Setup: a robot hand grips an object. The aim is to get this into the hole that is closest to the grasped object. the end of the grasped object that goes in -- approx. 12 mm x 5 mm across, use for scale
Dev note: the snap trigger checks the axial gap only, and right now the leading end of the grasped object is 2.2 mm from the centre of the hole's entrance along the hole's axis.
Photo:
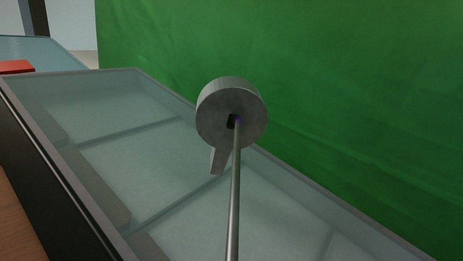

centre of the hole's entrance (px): (231, 121)
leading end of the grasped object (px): (238, 121)
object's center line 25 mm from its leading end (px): (238, 137)
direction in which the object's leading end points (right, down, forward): [0.05, -0.52, 0.85]
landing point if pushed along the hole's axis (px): (238, 120)
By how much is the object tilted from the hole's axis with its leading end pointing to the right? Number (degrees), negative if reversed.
7
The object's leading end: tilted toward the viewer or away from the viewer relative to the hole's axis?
away
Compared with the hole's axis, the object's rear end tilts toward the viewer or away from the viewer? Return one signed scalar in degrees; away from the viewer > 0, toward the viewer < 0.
-2
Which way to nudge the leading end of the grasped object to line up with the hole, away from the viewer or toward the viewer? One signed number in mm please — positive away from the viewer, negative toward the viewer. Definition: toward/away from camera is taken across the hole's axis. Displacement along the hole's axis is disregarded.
0.1
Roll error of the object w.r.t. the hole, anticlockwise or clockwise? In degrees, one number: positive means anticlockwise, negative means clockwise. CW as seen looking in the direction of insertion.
20
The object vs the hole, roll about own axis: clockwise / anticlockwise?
anticlockwise
